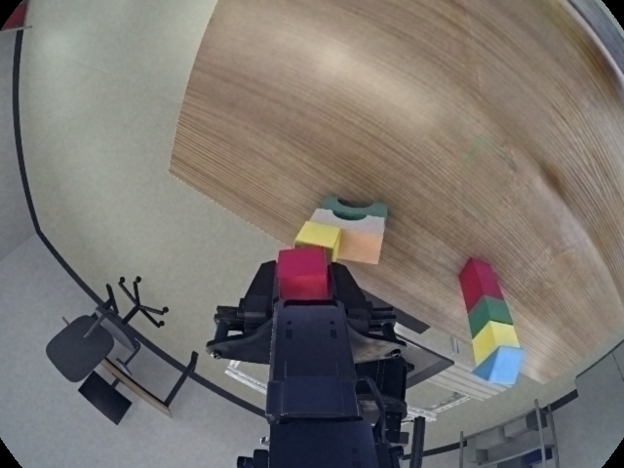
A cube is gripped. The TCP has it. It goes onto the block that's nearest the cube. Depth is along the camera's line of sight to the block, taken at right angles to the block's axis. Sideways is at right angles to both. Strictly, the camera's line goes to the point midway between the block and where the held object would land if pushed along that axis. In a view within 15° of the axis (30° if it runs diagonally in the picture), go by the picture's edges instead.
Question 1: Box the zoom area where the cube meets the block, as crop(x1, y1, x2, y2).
crop(270, 220, 370, 320)
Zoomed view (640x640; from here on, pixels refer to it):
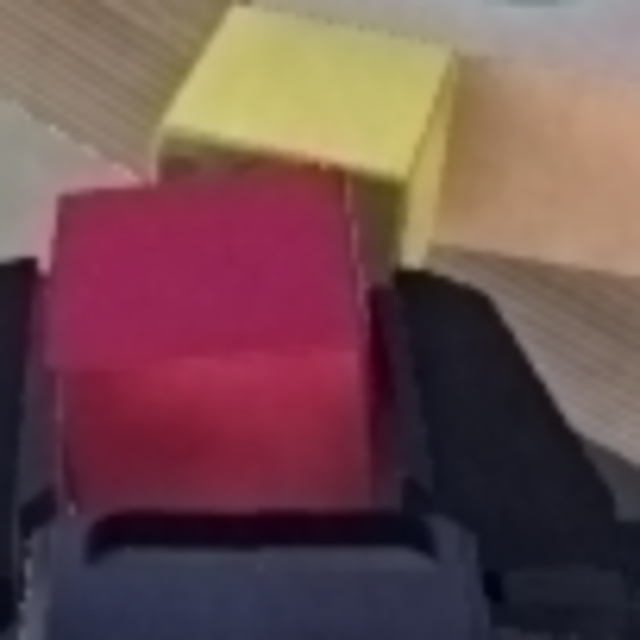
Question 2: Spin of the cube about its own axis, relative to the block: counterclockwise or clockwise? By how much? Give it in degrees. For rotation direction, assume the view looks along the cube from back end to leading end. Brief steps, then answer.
Across its leading end, its midline runs from x=78, y=295 to x=354, y=267
Matched to the block, that would run from x=76, y=276 to x=353, y=286
So it's rolled about 10° counterclockwise
=> Counterclockwise, 10°
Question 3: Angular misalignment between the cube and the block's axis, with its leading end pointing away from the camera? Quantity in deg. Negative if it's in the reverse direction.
7
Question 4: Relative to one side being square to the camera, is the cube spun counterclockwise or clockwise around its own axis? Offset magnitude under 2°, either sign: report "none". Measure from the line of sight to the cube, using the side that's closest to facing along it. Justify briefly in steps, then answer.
Across its leading end, its midline runs from x=78, y=295 to x=354, y=267
Square to the camera, that would run from x=76, y=284 to x=354, y=278
So it's rolled about 6° counterclockwise
=> Counterclockwise
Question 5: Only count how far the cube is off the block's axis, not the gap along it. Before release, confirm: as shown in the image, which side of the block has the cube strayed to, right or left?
Left
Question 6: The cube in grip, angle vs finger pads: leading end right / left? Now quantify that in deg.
0°
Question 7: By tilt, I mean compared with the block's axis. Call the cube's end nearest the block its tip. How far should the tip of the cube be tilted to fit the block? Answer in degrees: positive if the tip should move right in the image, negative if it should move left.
+16°
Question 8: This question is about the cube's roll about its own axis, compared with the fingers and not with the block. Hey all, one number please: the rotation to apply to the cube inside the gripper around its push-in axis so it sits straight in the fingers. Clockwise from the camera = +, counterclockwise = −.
9°
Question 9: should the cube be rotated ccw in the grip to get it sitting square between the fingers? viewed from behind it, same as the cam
no
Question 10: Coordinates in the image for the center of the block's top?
x=271, y=260
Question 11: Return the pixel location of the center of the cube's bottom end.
x=215, y=281
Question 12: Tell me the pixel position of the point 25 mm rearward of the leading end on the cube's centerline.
x=218, y=435
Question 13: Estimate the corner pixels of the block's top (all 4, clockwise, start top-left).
x=151, y=123, x=414, y=180, x=383, y=386, x=144, y=329
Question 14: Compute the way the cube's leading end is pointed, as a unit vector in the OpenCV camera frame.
[-0.04, -0.51, 0.86]
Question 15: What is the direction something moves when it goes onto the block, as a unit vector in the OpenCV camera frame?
[0.27, -0.51, 0.82]
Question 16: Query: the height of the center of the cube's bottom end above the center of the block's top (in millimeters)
6.8 mm
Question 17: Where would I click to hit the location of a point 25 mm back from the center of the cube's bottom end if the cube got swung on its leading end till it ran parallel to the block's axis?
x=141, y=432
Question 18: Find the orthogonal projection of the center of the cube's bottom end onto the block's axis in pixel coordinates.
x=254, y=296
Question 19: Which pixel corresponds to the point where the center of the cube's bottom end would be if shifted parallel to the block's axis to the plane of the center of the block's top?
x=233, y=245
